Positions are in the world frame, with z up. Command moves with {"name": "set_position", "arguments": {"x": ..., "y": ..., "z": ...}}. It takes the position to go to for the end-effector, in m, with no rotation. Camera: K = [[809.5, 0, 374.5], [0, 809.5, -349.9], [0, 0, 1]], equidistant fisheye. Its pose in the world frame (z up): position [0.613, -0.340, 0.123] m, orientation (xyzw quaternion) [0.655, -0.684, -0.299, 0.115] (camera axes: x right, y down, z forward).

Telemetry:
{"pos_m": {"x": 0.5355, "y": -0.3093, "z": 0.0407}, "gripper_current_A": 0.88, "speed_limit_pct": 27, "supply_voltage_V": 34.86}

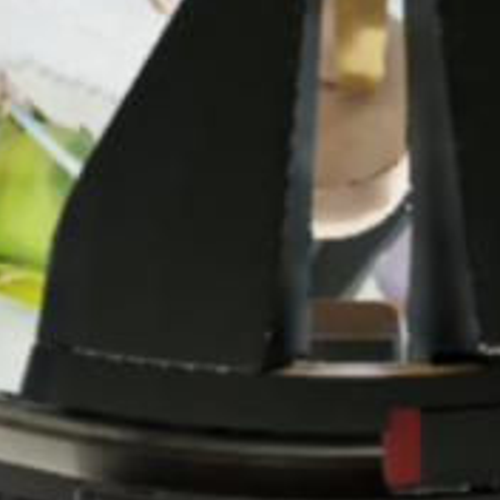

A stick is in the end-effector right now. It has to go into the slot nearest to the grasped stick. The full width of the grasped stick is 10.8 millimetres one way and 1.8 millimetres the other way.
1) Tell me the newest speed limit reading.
27%
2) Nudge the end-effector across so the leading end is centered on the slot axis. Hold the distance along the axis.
{"name": "set_position", "arguments": {"x": 0.5370, "y": -0.3005, "z": 0.0402}}
